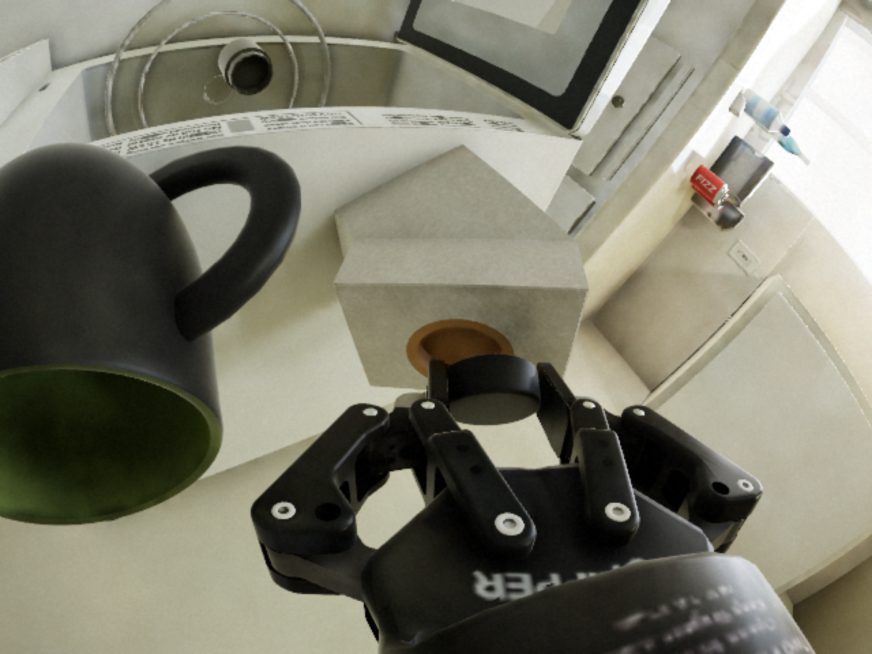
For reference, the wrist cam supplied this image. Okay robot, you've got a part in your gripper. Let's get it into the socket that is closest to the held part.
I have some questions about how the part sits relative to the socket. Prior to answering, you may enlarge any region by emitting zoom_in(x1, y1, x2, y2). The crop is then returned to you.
zoom_in(400, 220, 670, 490)
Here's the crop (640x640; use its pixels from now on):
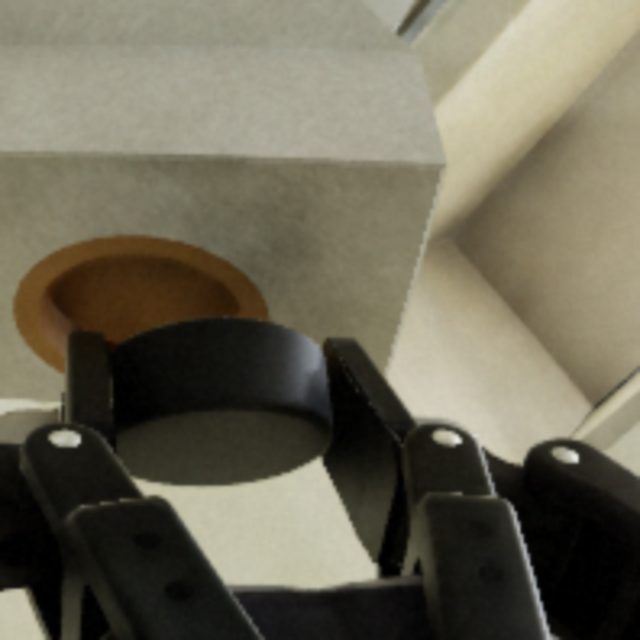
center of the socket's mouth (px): [140, 324]
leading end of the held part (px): [211, 368]
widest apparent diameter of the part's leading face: 226 px
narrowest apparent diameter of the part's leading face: 98 px
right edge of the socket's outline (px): [244, 331]
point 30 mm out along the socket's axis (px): [127, 446]
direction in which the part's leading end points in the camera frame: [0.02, -0.84, 0.55]
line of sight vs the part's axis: 64°
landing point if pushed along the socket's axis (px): [213, 296]
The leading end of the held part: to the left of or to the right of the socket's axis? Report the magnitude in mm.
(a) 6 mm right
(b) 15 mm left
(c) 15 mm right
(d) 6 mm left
c
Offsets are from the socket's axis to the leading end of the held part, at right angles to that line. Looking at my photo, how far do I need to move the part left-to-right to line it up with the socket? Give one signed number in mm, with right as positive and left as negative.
-15 mm
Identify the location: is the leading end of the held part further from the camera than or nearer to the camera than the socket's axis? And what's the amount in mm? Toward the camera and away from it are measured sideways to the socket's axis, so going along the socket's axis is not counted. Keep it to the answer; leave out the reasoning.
11 mm nearer
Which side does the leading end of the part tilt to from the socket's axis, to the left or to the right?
left
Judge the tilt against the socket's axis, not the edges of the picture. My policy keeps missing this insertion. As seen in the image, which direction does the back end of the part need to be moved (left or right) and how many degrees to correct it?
Left, 5 degrees
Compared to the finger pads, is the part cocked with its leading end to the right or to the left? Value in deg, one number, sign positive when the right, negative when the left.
0
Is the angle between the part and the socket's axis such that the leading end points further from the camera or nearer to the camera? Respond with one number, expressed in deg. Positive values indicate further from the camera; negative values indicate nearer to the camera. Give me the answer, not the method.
-10
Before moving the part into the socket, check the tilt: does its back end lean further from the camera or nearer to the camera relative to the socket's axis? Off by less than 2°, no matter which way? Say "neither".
further
